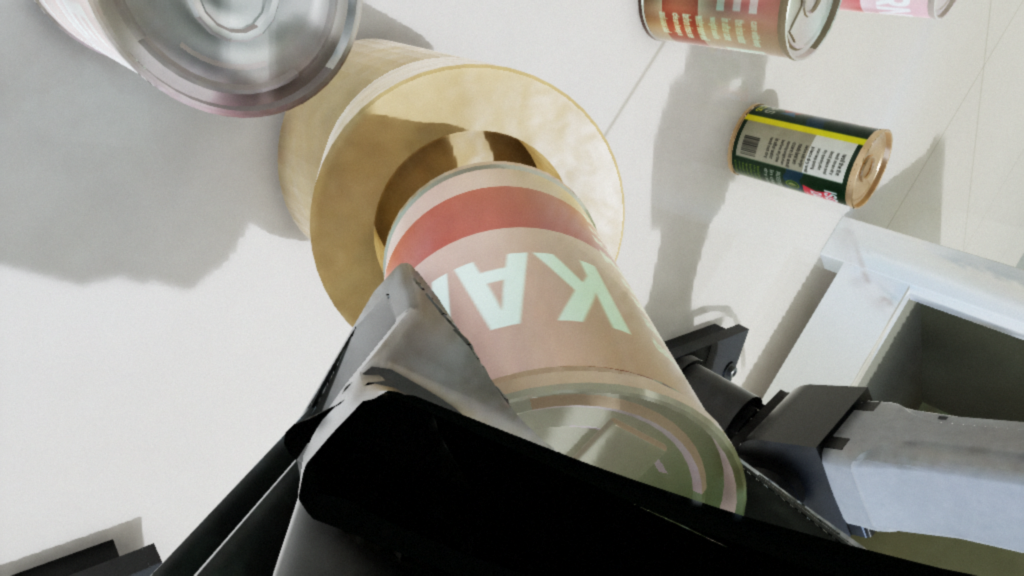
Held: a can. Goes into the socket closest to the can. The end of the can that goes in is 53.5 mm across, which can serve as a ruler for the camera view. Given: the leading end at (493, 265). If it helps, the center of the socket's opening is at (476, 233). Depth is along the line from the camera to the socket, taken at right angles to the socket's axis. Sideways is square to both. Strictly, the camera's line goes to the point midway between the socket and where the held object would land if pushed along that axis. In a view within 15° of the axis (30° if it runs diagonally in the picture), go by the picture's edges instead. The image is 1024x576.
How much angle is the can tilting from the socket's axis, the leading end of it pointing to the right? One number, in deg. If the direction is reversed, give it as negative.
8

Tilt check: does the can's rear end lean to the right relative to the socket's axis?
No

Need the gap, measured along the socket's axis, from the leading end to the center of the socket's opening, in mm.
19.4 mm

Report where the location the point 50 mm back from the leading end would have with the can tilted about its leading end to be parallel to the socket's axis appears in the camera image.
(550, 362)

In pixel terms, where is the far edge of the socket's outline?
(521, 309)

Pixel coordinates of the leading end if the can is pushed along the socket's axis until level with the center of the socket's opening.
(479, 241)

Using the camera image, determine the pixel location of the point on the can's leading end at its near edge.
(438, 175)

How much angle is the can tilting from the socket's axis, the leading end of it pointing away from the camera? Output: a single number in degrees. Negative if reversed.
-3

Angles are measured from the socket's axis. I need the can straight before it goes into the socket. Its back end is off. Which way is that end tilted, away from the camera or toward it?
Away from the camera.

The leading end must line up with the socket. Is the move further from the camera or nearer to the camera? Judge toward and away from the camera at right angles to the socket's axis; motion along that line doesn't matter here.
Nearer

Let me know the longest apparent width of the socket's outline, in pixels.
201 px

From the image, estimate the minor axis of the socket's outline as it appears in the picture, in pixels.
190 px

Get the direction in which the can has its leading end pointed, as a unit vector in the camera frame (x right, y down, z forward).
[-0.13, -0.49, 0.86]
